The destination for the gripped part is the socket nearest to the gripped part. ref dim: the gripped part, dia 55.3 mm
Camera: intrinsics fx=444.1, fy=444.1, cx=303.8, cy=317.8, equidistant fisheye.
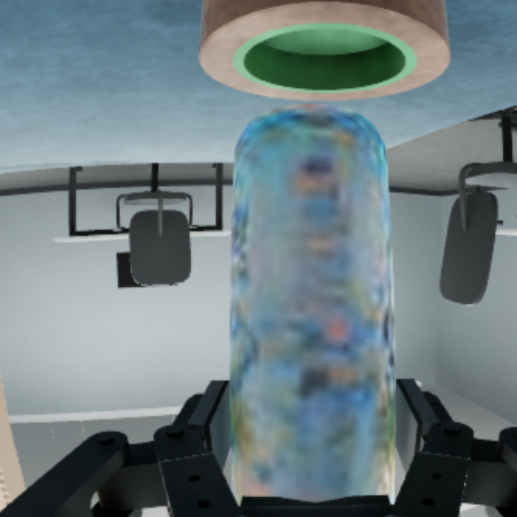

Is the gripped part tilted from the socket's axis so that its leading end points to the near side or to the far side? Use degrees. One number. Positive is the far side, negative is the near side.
15

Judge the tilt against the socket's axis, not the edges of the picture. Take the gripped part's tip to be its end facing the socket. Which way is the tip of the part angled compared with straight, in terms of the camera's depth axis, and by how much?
Away from the camera, 15°

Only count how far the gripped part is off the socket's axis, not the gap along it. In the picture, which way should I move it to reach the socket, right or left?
right
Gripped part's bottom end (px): [310, 138]
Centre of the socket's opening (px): [324, 64]
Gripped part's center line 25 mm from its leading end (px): [310, 200]
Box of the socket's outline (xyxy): [243, 28, 405, 90]
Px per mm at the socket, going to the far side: 1.0
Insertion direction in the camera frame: [0.00, -0.99, -0.17]
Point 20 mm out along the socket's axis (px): [325, 112]
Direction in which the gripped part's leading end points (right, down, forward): [-0.01, -1.00, 0.09]
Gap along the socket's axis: 30 mm
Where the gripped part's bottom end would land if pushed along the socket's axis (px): [309, 65]
